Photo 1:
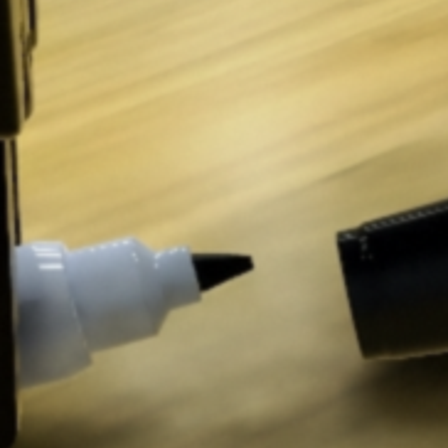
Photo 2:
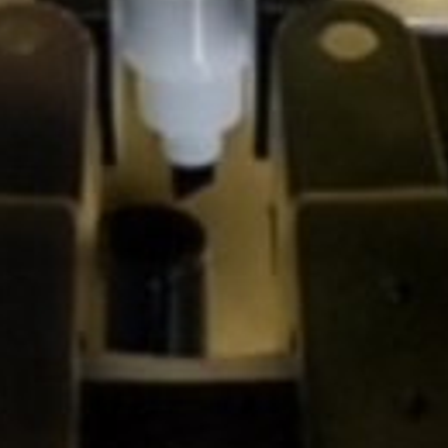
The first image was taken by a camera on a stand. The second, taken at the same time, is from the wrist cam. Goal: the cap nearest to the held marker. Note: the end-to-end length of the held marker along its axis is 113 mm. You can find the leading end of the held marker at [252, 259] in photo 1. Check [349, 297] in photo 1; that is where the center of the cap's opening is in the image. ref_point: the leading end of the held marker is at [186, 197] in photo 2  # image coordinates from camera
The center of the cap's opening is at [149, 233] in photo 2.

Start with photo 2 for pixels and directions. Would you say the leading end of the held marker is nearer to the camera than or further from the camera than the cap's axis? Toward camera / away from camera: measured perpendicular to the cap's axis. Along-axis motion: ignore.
nearer
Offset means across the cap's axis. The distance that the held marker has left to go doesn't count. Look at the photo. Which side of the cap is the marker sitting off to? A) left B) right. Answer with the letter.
B
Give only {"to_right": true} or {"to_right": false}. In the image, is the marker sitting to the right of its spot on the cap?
{"to_right": true}
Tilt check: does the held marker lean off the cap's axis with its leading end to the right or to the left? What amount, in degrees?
right, 4.9°
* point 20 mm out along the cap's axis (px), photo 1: [178, 333]
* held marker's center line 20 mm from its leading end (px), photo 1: [84, 303]
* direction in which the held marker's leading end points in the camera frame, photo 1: [0.97, -0.25, -0.01]
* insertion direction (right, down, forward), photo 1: [0.97, -0.21, -0.08]
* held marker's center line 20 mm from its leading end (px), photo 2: [181, 59]
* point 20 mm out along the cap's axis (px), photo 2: [156, 107]
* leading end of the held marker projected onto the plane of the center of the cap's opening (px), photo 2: [182, 259]
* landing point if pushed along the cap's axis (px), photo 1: [337, 241]
